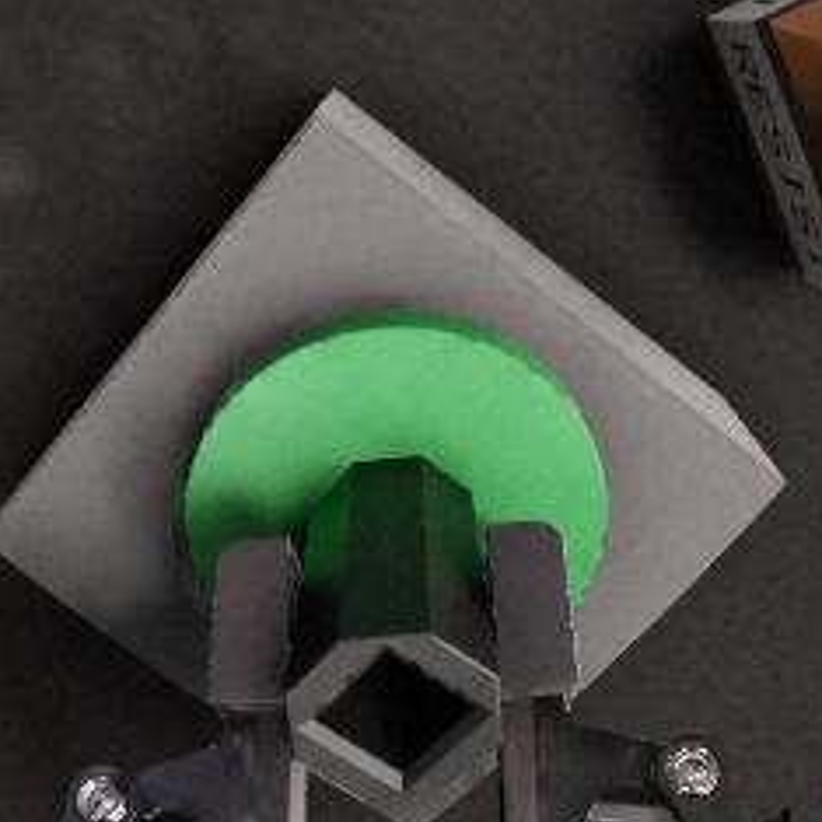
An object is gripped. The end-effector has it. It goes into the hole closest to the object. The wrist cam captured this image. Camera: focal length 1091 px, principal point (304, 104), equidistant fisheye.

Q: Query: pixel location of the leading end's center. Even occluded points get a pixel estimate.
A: (395, 500)
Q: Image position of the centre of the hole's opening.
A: (371, 544)
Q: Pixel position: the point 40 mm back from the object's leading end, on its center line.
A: (394, 674)
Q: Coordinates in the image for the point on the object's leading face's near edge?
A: (407, 309)
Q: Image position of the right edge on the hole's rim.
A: (571, 551)
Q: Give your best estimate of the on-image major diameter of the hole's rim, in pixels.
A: 399 px
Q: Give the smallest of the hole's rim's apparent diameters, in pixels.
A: 343 px
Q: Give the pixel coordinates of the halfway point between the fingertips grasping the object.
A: (393, 578)
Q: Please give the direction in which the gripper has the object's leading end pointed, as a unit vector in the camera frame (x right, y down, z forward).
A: [0.08, -0.10, 0.99]
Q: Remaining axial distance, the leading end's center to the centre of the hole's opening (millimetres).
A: 4.3 mm
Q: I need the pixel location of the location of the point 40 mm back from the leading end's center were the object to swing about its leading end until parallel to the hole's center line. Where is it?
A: (387, 670)
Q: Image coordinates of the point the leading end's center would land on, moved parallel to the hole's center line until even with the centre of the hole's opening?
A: (396, 487)
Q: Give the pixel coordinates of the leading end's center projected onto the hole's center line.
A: (370, 559)
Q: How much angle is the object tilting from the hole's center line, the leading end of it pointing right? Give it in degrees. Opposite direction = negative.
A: -1
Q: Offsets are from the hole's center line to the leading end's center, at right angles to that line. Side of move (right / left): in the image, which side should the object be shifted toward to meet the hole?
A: Left
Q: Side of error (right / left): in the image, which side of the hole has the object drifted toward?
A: Right
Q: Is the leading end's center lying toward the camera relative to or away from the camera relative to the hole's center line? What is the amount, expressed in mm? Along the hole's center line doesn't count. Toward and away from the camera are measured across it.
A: Toward, 9.3 mm
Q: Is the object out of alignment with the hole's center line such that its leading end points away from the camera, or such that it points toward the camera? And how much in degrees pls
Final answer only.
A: Toward, 1°
